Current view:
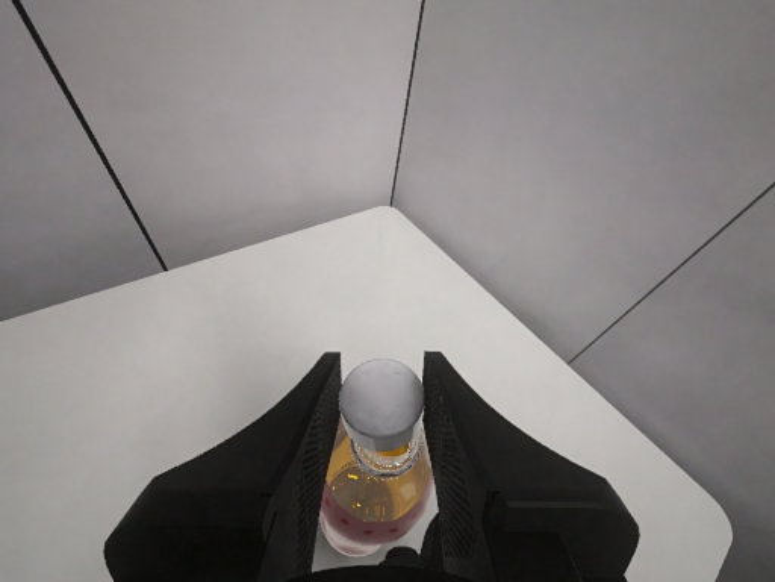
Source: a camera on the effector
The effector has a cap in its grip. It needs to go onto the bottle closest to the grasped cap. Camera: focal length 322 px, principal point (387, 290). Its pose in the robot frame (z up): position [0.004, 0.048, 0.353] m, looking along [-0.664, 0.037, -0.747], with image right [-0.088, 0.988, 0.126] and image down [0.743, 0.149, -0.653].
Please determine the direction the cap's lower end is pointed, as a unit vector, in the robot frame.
[0.08, 0.15, -0.99]
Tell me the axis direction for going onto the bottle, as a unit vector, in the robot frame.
[0.00, 0.00, -1.00]
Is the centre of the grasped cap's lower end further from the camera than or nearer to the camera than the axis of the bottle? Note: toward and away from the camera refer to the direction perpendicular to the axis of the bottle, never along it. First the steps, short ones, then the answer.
Lower end at (382, 410), bottle at (390, 424)
Gap along the axis ≈ 5.7 mm
Pushed straight on, it lands at (381, 415)
Its miss has a component of 4.2 px further from the camera
Scale that way ≈ 2.59 px/mm
Offset = 4.2 / 2.59 = 1.6 mm
Answer: Further
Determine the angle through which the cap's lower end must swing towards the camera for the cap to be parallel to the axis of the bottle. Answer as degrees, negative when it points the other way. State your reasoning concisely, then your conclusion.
Lower end at (382, 410)
10 mm back along its center line: (382, 396)
If it were straight, that would be at (385, 399)
The difference has a component of 1.2 px further from the camera
At about 2.72 px/mm, that's 1.2 / 2.72 = 0.4 mm
Its rear end leans asin(0.4 / 10) = 2° that way, so its lower end points nearer to the camera
Answer: -2
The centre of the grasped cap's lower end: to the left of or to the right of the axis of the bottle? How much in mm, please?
Left, 4.6 mm
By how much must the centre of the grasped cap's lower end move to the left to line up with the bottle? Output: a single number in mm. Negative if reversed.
-4.6
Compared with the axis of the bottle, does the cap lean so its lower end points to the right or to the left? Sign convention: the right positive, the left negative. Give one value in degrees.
9
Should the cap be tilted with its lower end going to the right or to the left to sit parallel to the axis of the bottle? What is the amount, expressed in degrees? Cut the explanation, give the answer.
Left, 9 deg
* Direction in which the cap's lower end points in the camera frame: [0.01, 0.73, 0.69]
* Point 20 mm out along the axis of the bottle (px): (398, 403)
